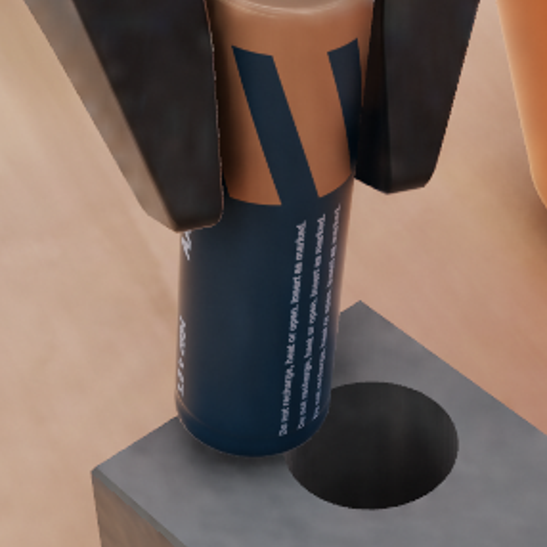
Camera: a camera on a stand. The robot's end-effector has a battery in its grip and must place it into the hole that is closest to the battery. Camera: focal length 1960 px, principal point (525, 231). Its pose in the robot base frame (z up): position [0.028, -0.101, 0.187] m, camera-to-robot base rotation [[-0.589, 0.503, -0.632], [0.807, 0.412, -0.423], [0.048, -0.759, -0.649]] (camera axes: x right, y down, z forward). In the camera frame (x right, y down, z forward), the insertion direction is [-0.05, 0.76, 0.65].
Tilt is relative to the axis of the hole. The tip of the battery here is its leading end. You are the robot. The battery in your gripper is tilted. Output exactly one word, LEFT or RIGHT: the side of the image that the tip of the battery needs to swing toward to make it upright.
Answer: RIGHT
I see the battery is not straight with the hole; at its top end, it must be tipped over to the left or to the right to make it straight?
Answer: It must be tipped to the left.
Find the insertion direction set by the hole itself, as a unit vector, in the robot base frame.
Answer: [0.00, 0.00, -1.00]
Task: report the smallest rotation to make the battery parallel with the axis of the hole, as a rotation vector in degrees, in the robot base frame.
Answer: [5, 3, 0]
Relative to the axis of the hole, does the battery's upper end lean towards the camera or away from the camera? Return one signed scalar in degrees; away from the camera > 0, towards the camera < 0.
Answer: -1.1
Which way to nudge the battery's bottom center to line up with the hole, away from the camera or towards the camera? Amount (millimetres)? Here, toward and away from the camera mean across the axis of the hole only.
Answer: towards, 4.5 mm
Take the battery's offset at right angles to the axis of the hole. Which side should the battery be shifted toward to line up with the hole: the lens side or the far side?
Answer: the lens side
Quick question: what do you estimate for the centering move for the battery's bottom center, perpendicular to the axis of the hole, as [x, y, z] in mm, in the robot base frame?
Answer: [-3.9, 11.0, 0.0]
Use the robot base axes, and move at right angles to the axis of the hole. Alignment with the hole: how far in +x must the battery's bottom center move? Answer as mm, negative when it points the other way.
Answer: -3.9
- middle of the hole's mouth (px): (371, 443)
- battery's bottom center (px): (252, 403)
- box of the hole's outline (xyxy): [283, 381, 458, 509]
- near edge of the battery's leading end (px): (252, 461)
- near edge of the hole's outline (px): (375, 509)
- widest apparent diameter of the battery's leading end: 155 px
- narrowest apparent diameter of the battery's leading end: 112 px
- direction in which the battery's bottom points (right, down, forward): [-0.14, 0.75, 0.65]
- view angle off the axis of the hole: 43.3°
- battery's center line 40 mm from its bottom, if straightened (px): (230, 47)
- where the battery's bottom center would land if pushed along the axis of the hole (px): (252, 413)
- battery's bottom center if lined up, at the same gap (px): (371, 433)
